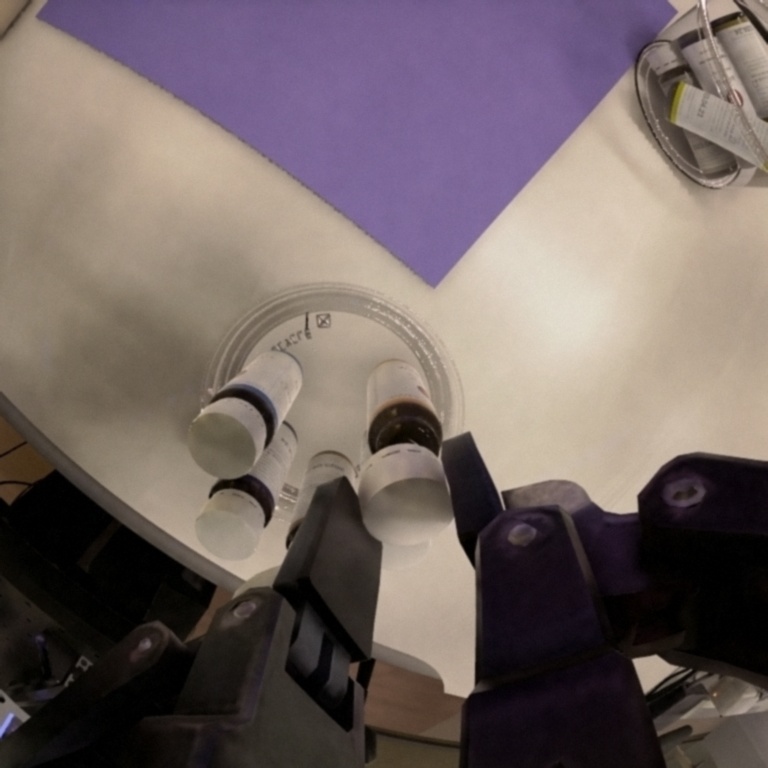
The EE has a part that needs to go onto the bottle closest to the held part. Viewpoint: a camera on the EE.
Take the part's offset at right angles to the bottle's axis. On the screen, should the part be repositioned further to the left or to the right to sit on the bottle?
It should be repositioned further to the right.

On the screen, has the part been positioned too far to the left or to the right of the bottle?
It has been positioned too far to the left.

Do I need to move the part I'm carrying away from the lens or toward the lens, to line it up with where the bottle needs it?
I need to move it away from the lens.

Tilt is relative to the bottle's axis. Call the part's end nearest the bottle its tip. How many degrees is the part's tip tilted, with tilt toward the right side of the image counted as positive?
-4°

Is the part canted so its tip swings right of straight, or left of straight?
Left

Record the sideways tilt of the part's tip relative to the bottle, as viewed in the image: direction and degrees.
Left, 4°

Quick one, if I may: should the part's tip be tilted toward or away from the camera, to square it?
Away
